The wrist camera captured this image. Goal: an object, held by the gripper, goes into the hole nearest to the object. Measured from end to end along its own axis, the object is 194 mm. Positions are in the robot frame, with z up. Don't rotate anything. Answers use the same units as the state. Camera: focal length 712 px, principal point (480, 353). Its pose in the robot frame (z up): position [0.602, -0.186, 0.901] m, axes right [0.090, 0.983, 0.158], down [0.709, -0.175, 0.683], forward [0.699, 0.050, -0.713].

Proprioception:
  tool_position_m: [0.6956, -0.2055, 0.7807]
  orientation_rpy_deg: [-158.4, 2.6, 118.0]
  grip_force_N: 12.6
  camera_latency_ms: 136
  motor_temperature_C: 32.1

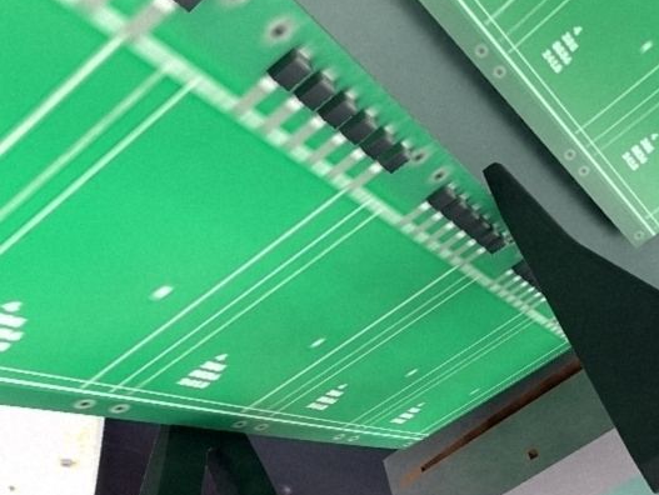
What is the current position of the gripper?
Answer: [0.6956, -0.2055, 0.7807]
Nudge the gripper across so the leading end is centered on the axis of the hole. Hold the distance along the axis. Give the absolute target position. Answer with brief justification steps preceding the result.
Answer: Now at [0.6956, -0.2055, 0.7807]
Move by [0.0024, -0.0013, 0.0047]
x: 0.6956 + 0.0024 = 0.6980
y: -0.2055 - 0.0013 = -0.2068
z: 0.7807 + 0.0047 = 0.7854
Answer: [0.6980, -0.2068, 0.7854]
